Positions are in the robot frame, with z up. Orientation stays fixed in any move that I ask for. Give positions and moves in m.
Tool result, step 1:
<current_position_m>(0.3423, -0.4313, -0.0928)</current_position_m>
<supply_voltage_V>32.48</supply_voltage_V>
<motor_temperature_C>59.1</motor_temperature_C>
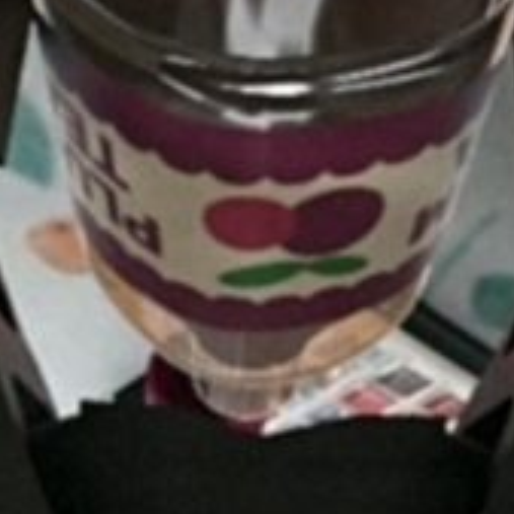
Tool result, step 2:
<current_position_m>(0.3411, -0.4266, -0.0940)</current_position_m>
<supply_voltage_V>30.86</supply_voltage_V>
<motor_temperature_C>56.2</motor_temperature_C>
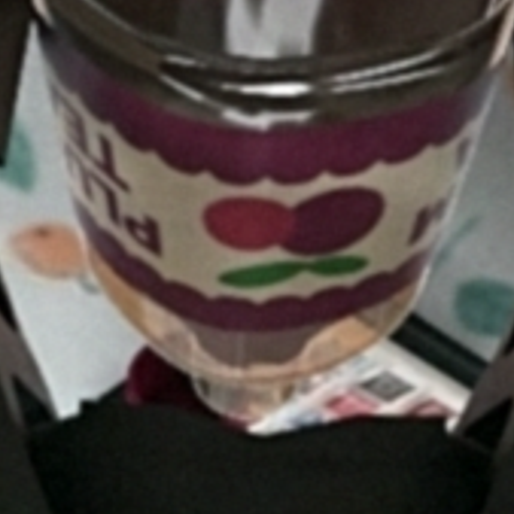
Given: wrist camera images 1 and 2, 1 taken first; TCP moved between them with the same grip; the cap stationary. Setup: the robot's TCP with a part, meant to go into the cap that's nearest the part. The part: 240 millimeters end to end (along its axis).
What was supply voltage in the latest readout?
30.86 V
